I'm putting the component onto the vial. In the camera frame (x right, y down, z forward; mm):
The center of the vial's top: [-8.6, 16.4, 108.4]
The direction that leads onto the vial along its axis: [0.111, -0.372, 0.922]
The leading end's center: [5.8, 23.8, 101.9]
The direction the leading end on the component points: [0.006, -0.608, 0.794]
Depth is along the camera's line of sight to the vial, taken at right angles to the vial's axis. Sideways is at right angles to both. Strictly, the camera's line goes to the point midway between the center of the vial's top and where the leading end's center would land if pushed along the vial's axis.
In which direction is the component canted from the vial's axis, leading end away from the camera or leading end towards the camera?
towards

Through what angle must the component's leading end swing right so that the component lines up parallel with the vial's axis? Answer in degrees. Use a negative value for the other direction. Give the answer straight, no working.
8.6

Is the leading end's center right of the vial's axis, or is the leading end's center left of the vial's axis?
right

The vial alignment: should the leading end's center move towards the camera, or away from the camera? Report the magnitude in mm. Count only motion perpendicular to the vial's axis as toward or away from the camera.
1 mm towards
